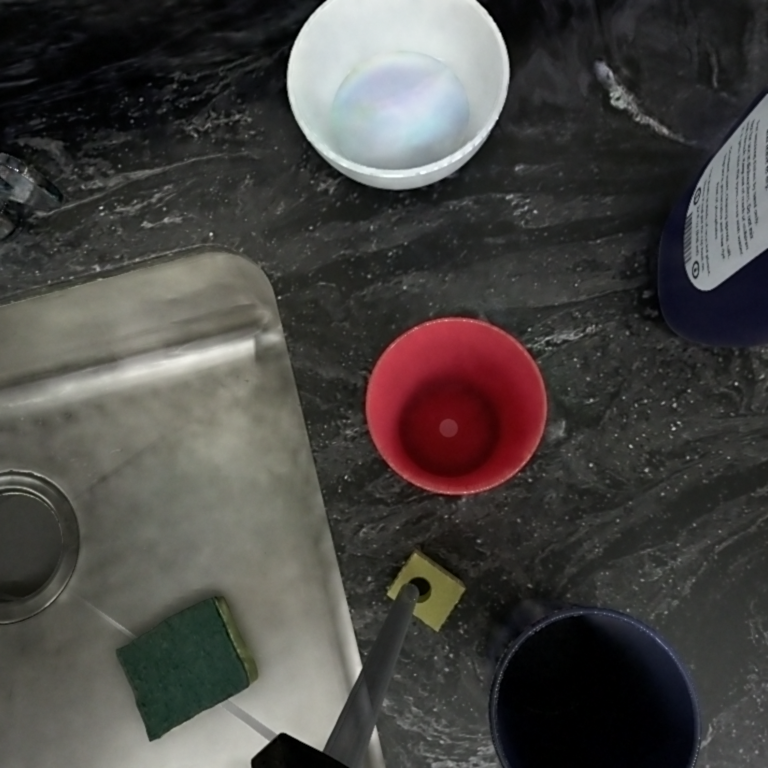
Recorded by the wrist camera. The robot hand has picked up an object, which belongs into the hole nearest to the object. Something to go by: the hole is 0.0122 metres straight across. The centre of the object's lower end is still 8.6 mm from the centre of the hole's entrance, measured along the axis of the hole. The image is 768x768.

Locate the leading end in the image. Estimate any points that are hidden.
(408, 593)

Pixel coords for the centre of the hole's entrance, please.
(418, 590)

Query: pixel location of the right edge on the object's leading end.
(418, 593)

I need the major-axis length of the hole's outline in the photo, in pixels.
27 px

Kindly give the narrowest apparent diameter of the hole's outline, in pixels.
25 px

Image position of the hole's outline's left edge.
(406, 589)

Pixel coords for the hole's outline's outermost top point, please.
(418, 576)

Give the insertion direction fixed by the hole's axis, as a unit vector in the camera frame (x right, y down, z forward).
[0.06, 0.19, 0.98]

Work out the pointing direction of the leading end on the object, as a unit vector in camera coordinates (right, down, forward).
[0.12, 0.08, 0.99]

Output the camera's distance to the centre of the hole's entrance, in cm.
34.6 cm

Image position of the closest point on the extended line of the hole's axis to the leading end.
(418, 591)

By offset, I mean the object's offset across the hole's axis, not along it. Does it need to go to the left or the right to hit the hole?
right

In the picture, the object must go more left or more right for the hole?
More right

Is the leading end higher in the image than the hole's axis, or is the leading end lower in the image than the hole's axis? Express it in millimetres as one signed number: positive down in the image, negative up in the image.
1

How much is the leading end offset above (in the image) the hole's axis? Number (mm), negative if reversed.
-1

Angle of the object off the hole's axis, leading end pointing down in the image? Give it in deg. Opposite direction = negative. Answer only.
-6

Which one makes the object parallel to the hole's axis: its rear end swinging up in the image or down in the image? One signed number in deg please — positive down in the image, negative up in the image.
-6

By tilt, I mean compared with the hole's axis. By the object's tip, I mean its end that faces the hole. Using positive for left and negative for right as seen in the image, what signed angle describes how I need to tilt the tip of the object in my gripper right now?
4°

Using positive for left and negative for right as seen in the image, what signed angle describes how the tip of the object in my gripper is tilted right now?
-4°
